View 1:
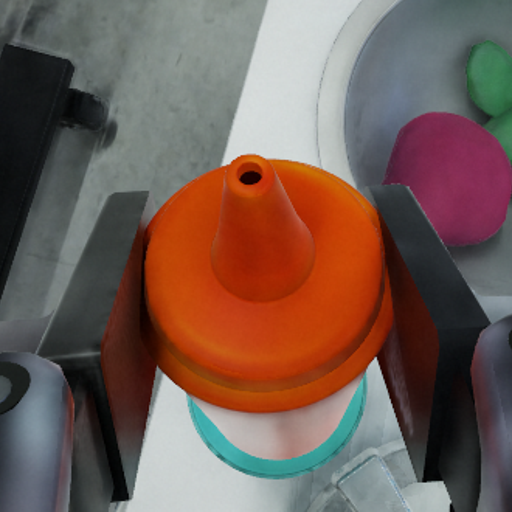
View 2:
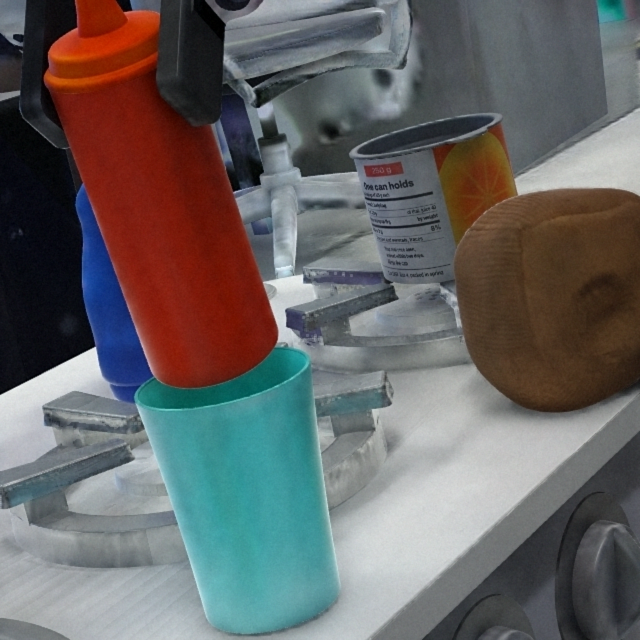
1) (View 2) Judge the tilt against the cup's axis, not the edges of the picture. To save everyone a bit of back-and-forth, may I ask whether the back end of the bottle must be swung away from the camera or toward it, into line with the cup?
Away
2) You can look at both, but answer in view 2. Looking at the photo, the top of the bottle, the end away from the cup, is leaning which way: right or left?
left
